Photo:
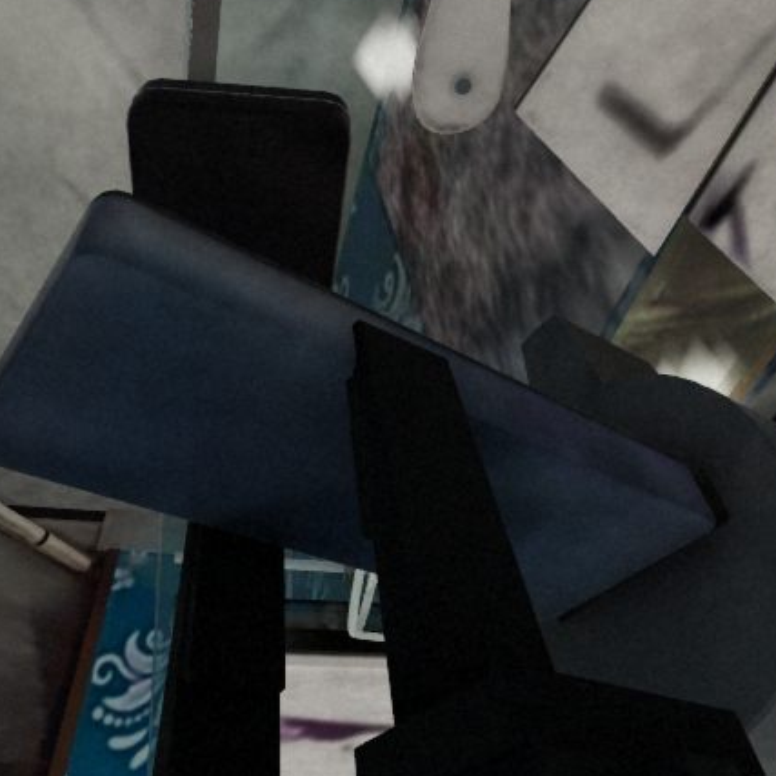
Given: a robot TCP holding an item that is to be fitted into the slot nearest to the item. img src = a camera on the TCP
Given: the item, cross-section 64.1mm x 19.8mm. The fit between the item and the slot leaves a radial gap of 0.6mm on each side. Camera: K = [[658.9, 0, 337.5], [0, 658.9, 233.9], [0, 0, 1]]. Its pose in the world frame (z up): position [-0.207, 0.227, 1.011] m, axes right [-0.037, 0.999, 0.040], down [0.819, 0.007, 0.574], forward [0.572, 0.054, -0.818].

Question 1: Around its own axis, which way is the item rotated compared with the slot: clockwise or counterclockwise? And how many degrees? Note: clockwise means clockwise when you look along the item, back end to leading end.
clockwise, 1°

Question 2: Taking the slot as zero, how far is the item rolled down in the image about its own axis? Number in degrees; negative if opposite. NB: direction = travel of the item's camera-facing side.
1

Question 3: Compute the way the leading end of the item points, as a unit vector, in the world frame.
[0.54, 0.84, -0.04]

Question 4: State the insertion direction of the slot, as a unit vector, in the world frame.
[0.51, 0.86, 0.00]

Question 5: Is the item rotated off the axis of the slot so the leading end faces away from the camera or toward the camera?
away

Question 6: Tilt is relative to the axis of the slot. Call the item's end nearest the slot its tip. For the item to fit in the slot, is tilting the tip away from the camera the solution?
No

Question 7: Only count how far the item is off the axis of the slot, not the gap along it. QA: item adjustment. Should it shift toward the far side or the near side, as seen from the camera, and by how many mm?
Far side, 1.6 mm

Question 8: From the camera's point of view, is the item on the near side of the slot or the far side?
The near side.

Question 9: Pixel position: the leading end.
(615, 545)

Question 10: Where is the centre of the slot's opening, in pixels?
(623, 540)

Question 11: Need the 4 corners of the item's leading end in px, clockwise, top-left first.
(531, 559), (684, 463), (720, 528), (550, 623)

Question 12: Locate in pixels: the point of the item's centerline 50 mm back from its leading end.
(491, 499)

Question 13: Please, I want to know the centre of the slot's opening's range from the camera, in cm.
23.2 cm

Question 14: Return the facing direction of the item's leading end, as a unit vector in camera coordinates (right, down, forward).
[0.81, 0.43, 0.39]

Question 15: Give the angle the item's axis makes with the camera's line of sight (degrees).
38°

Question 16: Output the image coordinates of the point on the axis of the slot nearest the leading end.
(612, 536)

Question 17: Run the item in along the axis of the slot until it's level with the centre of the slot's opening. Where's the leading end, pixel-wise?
(626, 549)
